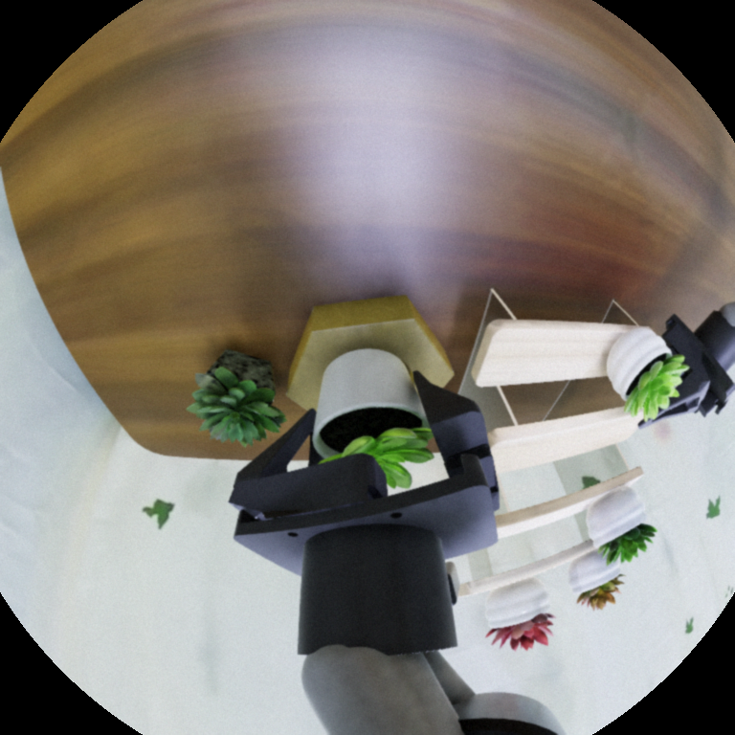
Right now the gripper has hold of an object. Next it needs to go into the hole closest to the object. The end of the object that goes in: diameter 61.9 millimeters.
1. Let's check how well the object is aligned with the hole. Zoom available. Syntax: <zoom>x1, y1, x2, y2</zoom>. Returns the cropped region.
<zoom>220, 260, 450, 490</zoom>
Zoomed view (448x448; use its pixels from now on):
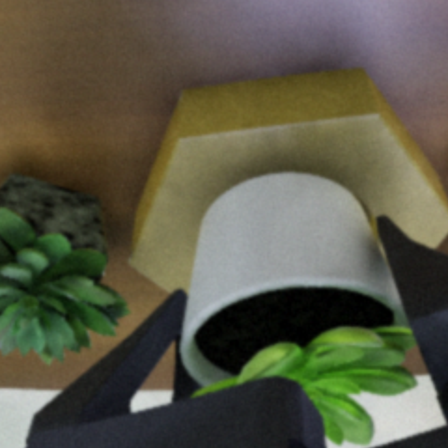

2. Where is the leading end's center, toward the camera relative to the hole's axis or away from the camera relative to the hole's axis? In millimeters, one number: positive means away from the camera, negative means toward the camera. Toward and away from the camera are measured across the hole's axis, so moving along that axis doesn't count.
-19.2

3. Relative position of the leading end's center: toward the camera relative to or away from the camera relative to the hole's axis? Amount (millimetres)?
toward, 19.2 mm

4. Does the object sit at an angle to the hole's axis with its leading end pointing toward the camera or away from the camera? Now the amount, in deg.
0°

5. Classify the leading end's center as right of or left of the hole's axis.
left

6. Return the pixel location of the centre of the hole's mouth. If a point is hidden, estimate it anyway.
(293, 245)

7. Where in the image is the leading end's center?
(283, 233)

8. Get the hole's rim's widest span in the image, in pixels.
169 px

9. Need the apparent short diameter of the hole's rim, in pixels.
114 px

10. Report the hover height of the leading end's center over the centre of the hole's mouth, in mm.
10.7 mm

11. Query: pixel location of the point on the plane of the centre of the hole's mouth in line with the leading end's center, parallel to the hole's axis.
(280, 212)

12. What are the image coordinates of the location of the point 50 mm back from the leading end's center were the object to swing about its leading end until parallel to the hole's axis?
(297, 352)
